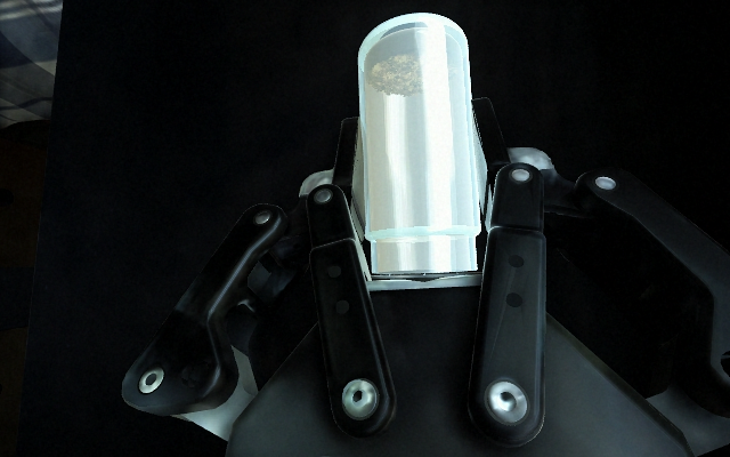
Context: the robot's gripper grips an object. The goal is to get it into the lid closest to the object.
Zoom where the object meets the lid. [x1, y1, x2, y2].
[220, 0, 600, 380]
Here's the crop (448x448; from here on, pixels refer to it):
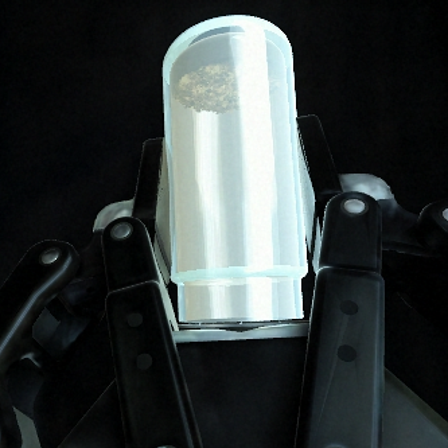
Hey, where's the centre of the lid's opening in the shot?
x=245, y=322
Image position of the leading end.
x=239, y=319
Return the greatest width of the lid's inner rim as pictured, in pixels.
134 px
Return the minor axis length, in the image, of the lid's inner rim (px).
3 px
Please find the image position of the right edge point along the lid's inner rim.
x=314, y=320
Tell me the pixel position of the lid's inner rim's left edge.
x=181, y=325
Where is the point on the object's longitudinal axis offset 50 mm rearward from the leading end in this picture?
x=230, y=166
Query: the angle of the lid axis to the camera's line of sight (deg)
89°
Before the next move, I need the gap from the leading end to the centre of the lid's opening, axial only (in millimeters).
1.1 mm
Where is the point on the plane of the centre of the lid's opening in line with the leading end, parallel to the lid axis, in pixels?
x=239, y=323
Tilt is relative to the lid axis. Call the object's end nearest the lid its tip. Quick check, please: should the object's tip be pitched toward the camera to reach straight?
Yes
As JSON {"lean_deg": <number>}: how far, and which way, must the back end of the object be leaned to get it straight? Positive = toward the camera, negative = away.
{"lean_deg": -2}
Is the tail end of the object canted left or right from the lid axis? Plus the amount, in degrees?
0°
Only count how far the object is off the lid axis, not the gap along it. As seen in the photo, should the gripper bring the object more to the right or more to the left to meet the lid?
It should bring it more to the right.
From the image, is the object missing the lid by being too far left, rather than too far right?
Yes
